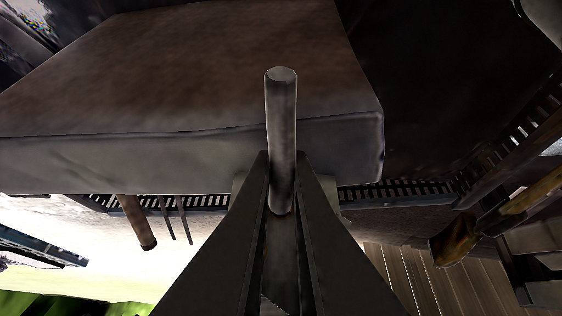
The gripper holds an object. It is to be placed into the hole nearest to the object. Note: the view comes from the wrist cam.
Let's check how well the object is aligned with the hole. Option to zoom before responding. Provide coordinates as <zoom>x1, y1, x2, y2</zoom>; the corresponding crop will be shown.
<zoom>220, 140, 320, 240</zoom>
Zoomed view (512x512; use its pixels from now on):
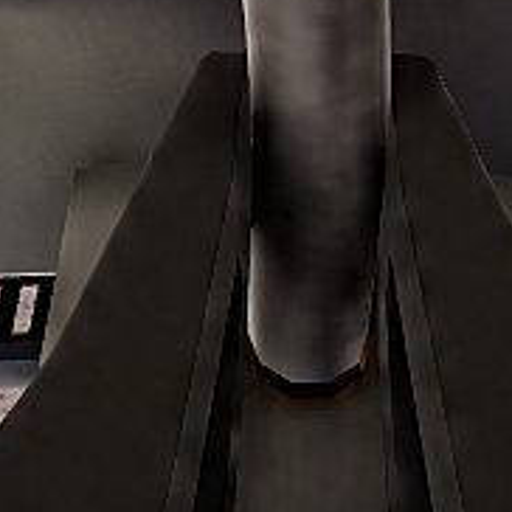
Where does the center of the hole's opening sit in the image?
(308, 342)
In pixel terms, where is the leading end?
(308, 334)
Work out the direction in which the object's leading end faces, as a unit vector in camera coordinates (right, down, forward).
[-0.02, 0.61, 0.80]
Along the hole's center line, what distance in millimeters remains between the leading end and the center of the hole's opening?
Hard to tell from nearly end-on: probably 0 to 10 mm. A side view would help.
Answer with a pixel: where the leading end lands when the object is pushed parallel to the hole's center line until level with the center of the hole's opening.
(307, 347)
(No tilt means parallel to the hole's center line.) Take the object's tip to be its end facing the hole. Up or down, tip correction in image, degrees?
Up 10.1°
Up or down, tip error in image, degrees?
Down 10.1°
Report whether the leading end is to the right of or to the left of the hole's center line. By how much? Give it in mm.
0 mm
